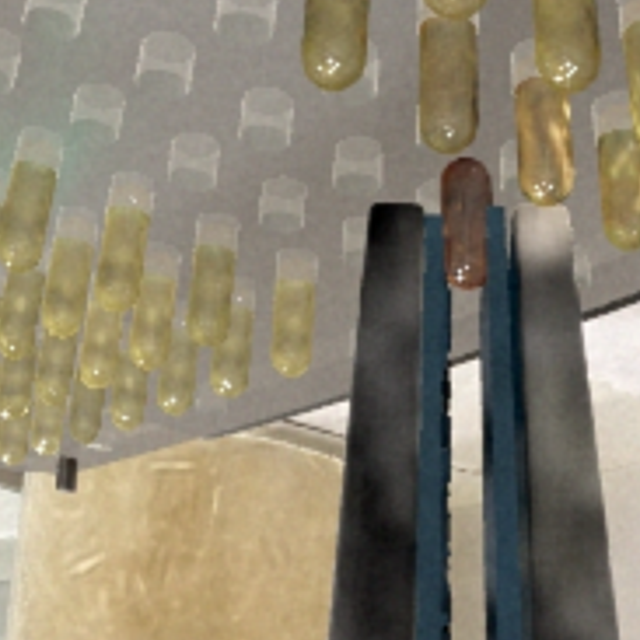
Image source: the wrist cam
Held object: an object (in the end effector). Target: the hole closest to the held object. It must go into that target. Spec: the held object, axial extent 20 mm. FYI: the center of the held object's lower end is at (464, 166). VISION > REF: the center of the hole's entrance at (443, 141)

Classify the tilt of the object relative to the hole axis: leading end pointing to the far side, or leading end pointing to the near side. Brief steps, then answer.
If it were straight, the object would be seen about 59° from end-on
It's seen about 40° from end-on
Its back end leans 59 - 40 = 19° to the near side, so its leading end points to the far side
Answer: far side

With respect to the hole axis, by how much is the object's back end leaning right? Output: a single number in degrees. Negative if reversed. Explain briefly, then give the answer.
Leading end at (464, 166)
10 mm back along its center line: (467, 222)
If it were straight, that would be at (465, 240)
The difference has a component of 1.3 px right
At about 8.81 px/mm, that's 1.3 / 8.81 = 0.1 mm
Its back end leans asin(0.1 / 10) = 1° that way, so its leading end points left
Answer: +1

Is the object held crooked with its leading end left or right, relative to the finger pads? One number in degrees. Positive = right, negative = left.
-1

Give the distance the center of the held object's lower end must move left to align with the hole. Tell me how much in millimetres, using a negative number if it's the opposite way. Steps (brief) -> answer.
Leading end at (464, 166), hole at (443, 141)
Gap along the axis ≈ 3.5 mm
Pushed straight in, it lands at (464, 141)
Its miss has a component of 21.2 px right
Scale that way ≈ 8.27 px/mm
Offset = 21.2 / 8.27 = 2.6 mm
Answer: +2.6
